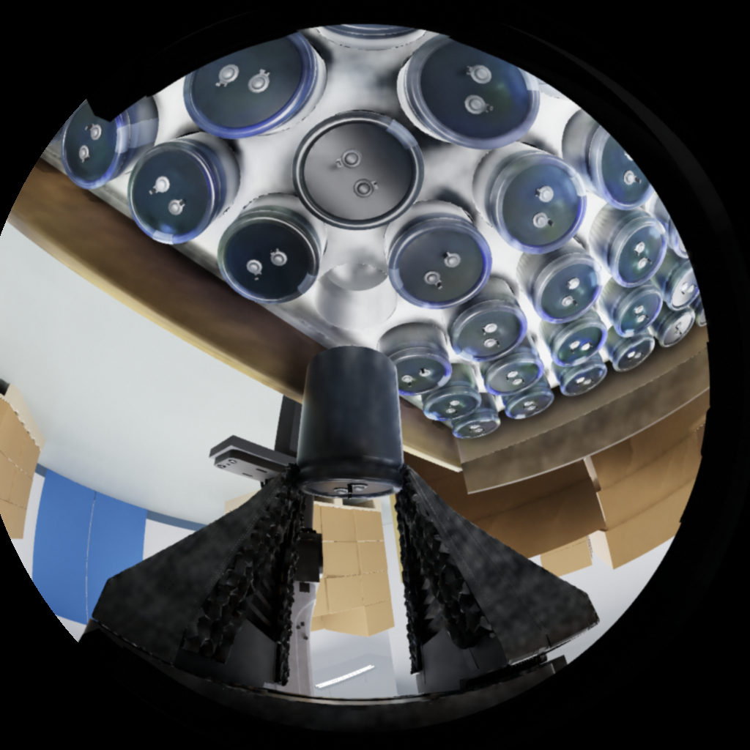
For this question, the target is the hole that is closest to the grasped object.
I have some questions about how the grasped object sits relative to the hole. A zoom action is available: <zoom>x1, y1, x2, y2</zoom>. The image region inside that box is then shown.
<zoom>190, 180, 540, 530</zoom>
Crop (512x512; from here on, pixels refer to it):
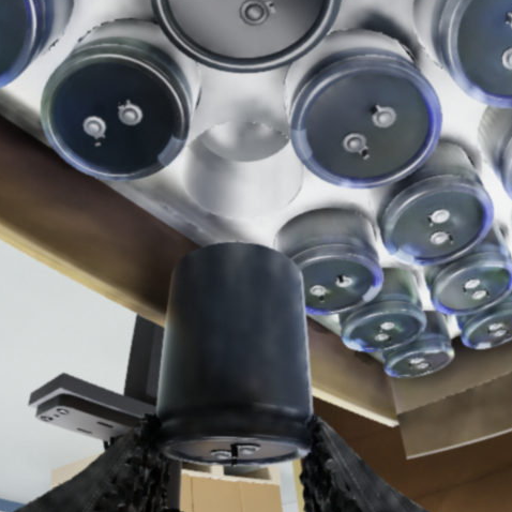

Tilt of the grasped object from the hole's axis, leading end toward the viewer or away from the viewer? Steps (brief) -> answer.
If it were straight, the grasped object would be seen about 53° from end-on
It's seen about 55° from end-on
Its rear end leans 55 - 53 = 2° away from the viewer, so its leading end points toward the viewer
Final answer: Toward

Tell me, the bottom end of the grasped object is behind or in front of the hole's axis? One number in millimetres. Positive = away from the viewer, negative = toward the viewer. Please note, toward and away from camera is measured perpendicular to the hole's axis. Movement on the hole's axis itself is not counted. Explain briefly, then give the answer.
Leading end at (237, 281), hole at (242, 175)
Gap along the axis ≈ 31.5 mm
Pushed straight in, it lands at (240, 207)
Its miss has a component of 32.3 px away from the viewer
Scale that way ≈ 2.28 px/mm
Offset = 32.3 / 2.28 = 14.2 mm
Final answer: +14.2

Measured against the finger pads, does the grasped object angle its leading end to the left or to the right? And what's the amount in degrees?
1° left

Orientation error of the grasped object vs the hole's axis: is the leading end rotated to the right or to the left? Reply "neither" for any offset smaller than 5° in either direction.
neither
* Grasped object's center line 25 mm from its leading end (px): (235, 360)
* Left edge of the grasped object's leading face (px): (172, 279)
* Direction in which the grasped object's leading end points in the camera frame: [-0.03, -0.83, 0.56]
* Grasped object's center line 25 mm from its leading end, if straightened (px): (234, 358)
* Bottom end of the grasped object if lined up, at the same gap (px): (238, 249)
